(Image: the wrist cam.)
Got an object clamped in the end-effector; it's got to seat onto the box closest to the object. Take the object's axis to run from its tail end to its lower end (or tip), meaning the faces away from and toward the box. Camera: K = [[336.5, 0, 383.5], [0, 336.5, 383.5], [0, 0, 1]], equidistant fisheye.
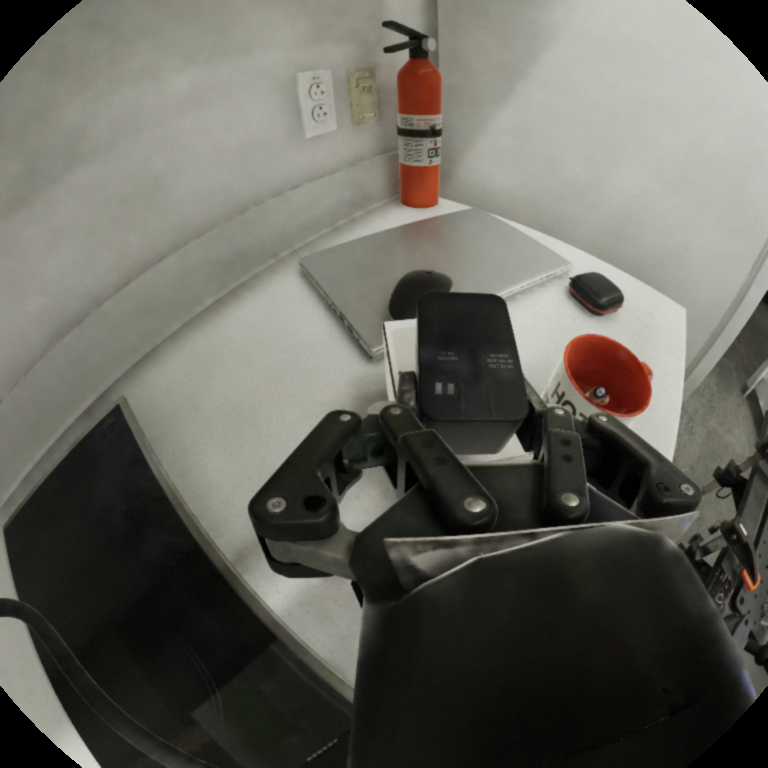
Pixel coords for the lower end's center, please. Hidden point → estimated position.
[457, 391]
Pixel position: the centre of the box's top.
[452, 378]
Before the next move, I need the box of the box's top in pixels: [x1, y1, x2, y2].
[381, 312, 540, 476]
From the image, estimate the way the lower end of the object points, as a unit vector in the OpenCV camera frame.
[0.05, 0.53, 0.85]
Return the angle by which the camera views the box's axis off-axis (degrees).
39
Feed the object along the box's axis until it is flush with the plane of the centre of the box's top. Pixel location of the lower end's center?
[451, 421]
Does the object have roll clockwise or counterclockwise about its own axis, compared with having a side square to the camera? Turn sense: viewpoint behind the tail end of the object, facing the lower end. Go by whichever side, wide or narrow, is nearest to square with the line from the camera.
Counterclockwise
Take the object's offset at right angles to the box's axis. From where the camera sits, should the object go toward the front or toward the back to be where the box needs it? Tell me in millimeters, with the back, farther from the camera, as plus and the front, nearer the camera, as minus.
+34 mm
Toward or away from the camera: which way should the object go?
Away from the camera
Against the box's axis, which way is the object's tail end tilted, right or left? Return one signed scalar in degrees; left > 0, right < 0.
-1
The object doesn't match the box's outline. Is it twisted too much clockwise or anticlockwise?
clockwise
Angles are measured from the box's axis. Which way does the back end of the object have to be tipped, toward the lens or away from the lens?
Away from the lens
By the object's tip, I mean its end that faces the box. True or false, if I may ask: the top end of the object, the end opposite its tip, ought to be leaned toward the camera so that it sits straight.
False
